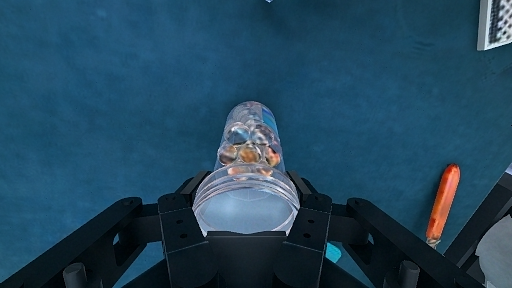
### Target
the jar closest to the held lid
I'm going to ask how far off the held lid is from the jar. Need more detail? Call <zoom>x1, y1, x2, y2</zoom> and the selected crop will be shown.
<zoom>160, 100, 320, 260</zoom>
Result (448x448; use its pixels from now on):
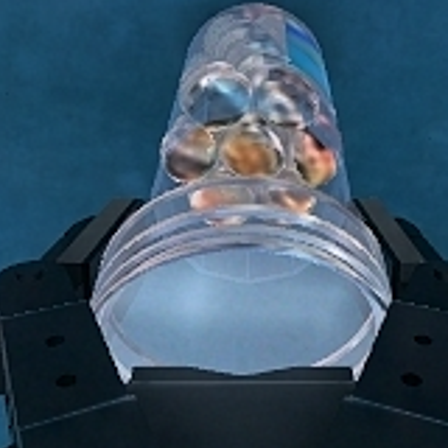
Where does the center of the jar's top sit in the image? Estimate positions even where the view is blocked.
(251, 200)
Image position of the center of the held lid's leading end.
(244, 290)
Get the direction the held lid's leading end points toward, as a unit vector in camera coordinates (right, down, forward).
[-0.04, -0.51, 0.86]
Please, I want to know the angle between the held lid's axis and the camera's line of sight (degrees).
45
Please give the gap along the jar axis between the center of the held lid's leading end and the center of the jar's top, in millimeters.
34.2
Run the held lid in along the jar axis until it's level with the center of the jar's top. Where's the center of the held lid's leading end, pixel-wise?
(243, 203)
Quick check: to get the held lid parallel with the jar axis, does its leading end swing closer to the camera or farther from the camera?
farther
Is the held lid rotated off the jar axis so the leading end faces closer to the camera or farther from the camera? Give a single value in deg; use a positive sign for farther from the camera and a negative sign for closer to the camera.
-9
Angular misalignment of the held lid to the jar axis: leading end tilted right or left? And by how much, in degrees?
0°
